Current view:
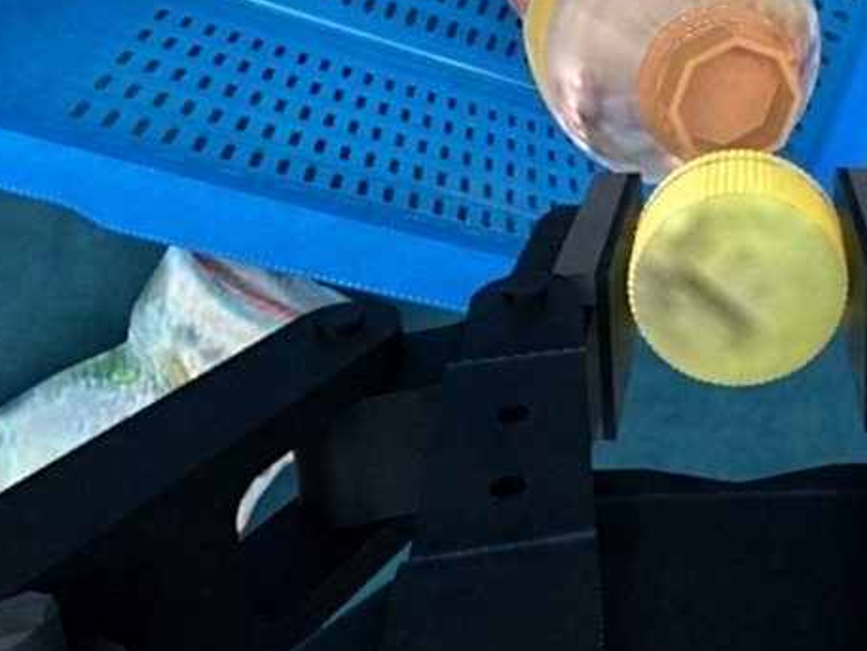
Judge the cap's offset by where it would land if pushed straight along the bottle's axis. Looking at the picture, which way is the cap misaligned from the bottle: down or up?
Down
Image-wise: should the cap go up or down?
Up
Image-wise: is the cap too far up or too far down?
Too far down
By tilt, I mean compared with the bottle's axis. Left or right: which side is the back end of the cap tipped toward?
Left
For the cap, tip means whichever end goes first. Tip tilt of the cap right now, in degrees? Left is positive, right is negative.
-15°
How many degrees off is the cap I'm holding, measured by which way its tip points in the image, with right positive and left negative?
15°
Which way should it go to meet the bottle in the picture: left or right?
Right
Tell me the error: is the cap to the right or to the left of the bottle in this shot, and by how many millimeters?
To the left, 9.8 millimeters
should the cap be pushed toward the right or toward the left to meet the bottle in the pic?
toward the right
